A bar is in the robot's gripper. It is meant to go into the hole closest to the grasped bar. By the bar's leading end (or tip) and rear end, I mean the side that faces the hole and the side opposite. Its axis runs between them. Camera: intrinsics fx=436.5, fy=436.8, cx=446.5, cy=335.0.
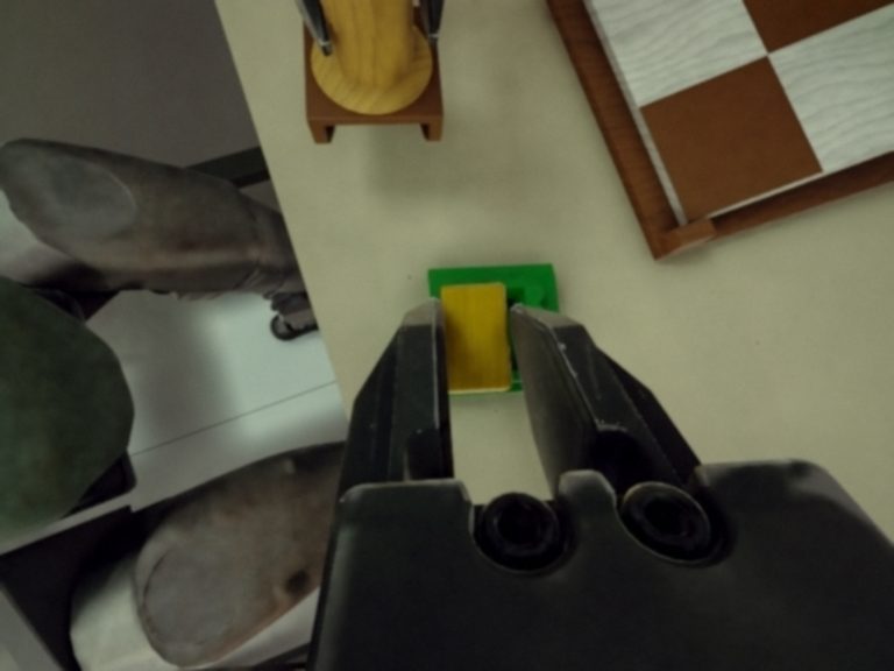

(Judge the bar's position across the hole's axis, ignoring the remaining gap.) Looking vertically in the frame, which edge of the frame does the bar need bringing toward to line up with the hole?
The top edge
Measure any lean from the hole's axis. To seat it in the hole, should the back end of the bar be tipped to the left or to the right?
right
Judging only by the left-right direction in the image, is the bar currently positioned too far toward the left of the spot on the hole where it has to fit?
Yes
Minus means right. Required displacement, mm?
-12.7 mm
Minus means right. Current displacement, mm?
12.7 mm
